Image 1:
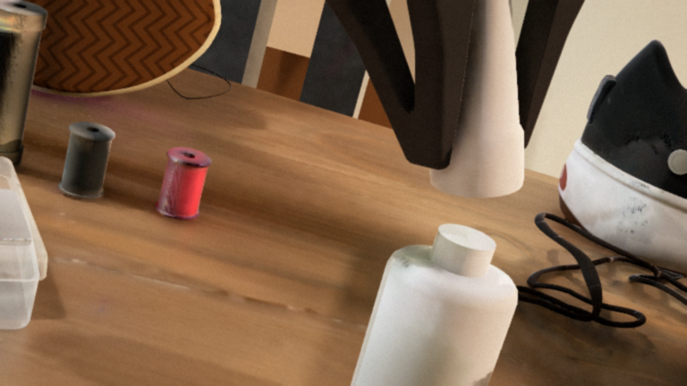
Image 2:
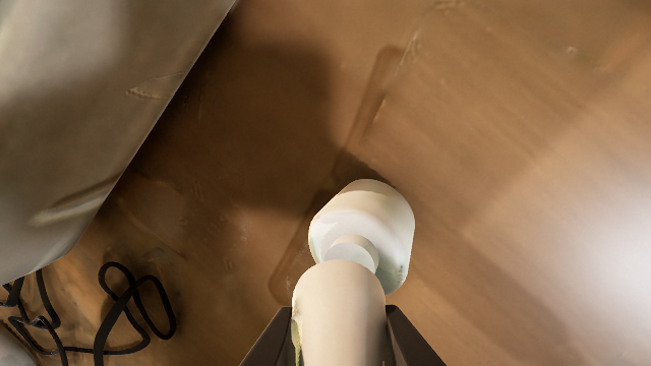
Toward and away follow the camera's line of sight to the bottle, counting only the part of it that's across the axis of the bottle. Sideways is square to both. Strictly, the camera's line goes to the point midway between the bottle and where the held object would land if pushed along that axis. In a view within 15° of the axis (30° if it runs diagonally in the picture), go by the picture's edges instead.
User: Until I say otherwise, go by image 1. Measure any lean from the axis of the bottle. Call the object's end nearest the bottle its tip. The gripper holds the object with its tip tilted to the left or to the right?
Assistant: The tip is tilted to the right.

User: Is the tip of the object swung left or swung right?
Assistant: It's swung right.

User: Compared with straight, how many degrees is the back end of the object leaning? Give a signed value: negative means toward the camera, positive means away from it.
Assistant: -4°

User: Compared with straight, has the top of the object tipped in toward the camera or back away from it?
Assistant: It has tipped 4 degrees in toward the camera.

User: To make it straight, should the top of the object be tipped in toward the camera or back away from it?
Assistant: It should be tipped 4 degrees back away from the camera.

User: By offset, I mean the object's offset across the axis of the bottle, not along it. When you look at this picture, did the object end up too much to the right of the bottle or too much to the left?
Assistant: left

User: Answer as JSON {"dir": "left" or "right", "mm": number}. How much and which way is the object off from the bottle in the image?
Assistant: {"dir": "left", "mm": 2.2}

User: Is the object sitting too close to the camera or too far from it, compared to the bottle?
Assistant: Too far
